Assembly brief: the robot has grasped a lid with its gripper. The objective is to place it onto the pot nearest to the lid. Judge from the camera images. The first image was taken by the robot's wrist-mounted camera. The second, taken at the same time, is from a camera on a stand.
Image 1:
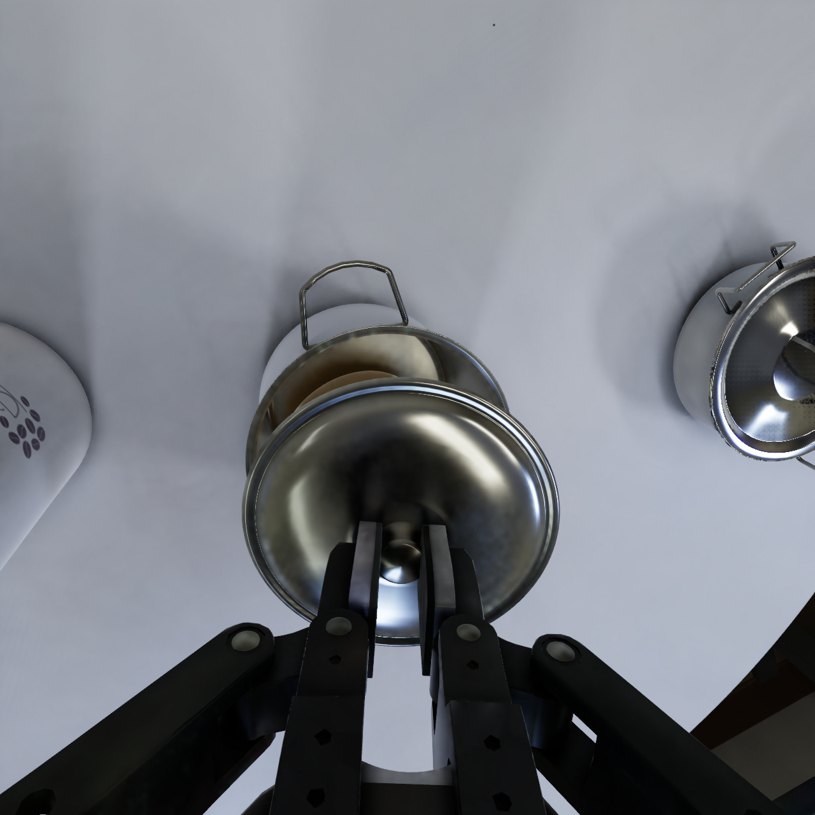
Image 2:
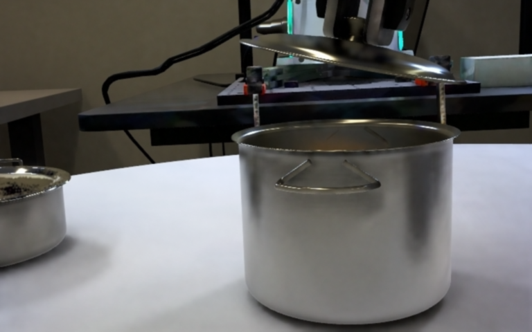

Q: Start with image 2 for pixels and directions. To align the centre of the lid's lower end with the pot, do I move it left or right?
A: left

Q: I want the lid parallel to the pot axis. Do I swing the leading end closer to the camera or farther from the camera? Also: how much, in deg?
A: 1° closer

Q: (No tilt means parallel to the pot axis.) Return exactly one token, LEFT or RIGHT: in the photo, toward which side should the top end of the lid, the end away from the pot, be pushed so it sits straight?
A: LEFT

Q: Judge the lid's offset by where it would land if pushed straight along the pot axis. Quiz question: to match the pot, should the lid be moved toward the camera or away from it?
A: Toward it

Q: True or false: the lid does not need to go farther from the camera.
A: True
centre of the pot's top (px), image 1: [386, 459]
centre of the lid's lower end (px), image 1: [401, 525]
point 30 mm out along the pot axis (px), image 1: [405, 501]
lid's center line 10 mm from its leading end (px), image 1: [401, 545]
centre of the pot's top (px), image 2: [343, 131]
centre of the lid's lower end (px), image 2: [350, 62]
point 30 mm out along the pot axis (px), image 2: [342, 60]
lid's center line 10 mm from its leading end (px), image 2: [355, 38]
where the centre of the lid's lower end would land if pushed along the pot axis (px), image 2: [351, 129]
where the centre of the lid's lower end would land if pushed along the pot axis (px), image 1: [384, 482]

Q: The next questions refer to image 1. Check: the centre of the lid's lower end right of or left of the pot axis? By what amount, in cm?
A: 0.39 cm left

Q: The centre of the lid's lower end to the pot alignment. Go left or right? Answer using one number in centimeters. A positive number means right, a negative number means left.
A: 0.39
